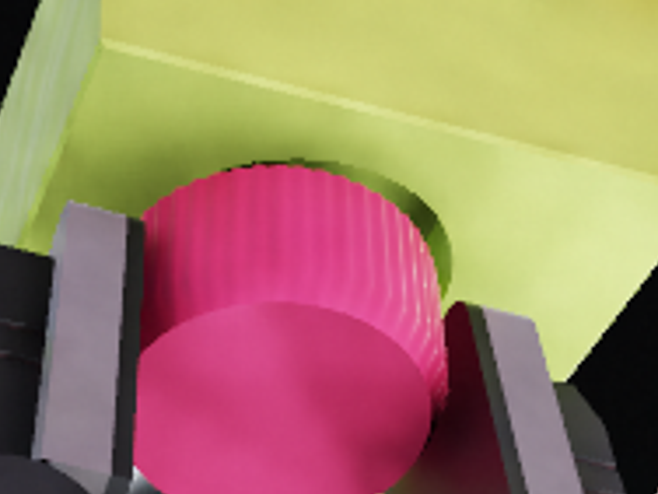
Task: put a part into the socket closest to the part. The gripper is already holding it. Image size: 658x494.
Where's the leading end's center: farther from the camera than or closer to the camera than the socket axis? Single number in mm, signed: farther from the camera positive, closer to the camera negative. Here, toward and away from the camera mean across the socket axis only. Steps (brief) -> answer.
Leading end at [273, 295], socket at [288, 274]
Gap along the axis ≈ 6.5 mm
Pushed straight in, it lands at [270, 242]
Its miss has a component of 32.6 px closer to the camera
Scale that way ≈ 6.92 px/mm
Offset = 32.6 / 6.92 = 4.7 mm
So: -4.7
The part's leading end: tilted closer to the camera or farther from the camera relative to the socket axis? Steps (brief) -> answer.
If it were straight, the part would be seen about 50° from end-on
It's seen about 42° from end-on
Its rear end leans 50 - 42 = 8° closer to the camera, so its leading end points farther from the camera
So: Farther
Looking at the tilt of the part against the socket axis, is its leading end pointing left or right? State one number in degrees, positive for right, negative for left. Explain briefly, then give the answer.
Leading end at [273, 295]
10 mm back along its center line: [274, 370]
If it were straight, that would be at [277, 381]
The difference has a component of 2.9 px left
At about 11.3 px/mm, that's 2.9 / 11.3 = 0.3 mm
Its rear end leans asin(0.3 / 10) = 2° that way, so its leading end points right
So: 2
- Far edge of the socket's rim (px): [293, 375]
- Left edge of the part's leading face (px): [108, 301]
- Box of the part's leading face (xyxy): [108, 165, 437, 410]
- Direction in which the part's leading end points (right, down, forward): [-0.03, -0.66, 0.75]
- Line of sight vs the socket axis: 49 deg
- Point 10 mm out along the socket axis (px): [293, 356]
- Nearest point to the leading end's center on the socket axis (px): [291, 326]
